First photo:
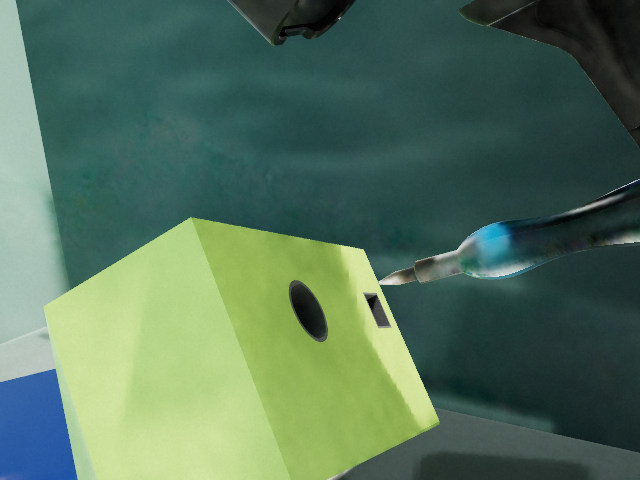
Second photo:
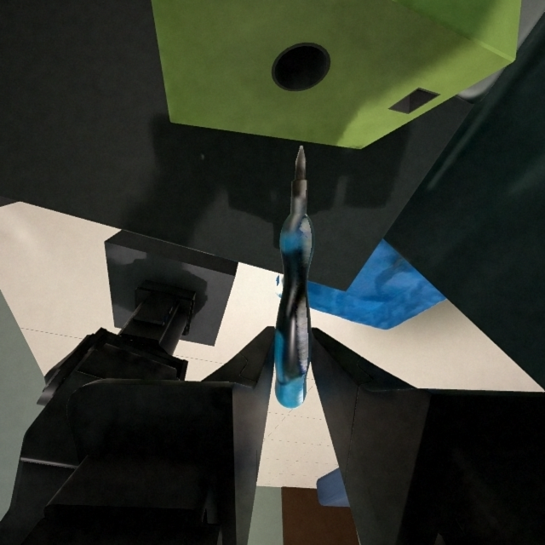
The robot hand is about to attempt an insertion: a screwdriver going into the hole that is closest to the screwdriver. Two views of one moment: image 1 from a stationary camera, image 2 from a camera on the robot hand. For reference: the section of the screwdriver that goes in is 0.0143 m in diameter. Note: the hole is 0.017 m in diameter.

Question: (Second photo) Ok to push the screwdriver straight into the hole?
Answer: No. Swing the screwdriver's back end 5.4 degrees right and 10.3 degrees towards the camera, pivoting on its leading end. Shift the screwdriver 2.0 mm towards the camera. Then push it straight in.
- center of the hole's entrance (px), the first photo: (308, 310)
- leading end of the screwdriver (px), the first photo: (379, 282)
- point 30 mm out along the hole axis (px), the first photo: (399, 263)
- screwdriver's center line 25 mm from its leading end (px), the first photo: (467, 259)
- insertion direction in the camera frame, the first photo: [-0.82, 0.45, 0.35]
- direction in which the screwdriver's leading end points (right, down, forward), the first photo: [-0.89, 0.26, 0.38]
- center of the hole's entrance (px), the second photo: (300, 70)
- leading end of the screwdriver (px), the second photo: (301, 146)
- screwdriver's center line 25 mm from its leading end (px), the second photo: (297, 218)
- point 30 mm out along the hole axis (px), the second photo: (303, 166)
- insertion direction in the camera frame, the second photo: [-0.06, -0.99, -0.15]
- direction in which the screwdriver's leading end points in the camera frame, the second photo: [0.01, -0.94, -0.33]
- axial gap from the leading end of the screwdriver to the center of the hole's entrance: 22.3 mm
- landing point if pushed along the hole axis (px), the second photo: (299, 75)
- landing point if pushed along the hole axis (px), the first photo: (312, 317)
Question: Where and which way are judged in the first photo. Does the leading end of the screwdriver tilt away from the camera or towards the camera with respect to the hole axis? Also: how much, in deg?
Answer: away, 1.7 degrees
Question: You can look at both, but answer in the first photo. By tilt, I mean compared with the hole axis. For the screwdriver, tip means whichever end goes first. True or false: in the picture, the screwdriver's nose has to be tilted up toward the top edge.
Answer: False
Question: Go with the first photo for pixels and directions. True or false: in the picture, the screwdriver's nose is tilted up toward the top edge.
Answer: True
